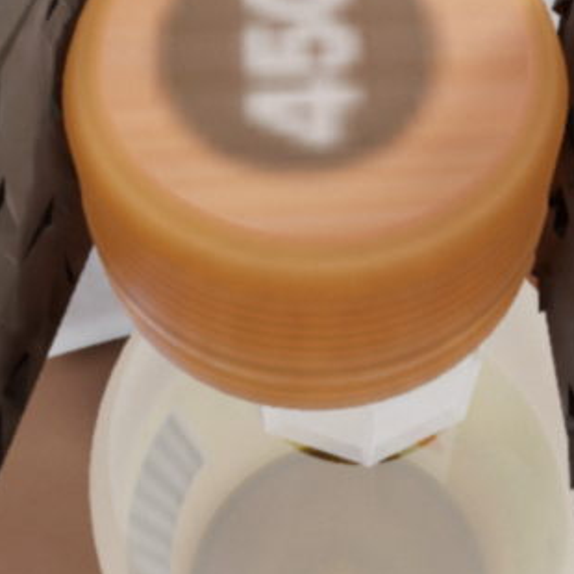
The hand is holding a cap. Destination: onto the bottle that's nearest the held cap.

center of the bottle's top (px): (363, 266)
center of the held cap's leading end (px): (318, 199)
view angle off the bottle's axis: 25°
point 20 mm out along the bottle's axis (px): (371, 151)
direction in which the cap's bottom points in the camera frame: [-0.04, 0.57, 0.82]
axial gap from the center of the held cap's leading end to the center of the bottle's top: 19.9 mm
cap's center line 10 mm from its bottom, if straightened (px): (318, 127)
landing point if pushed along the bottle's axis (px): (318, 309)

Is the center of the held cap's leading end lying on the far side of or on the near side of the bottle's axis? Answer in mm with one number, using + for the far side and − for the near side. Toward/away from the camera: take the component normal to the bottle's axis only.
-4.2

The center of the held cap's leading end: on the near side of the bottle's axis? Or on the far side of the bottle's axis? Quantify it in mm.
4.2 mm to the near side

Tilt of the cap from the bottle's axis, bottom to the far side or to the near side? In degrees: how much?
1° to the near side
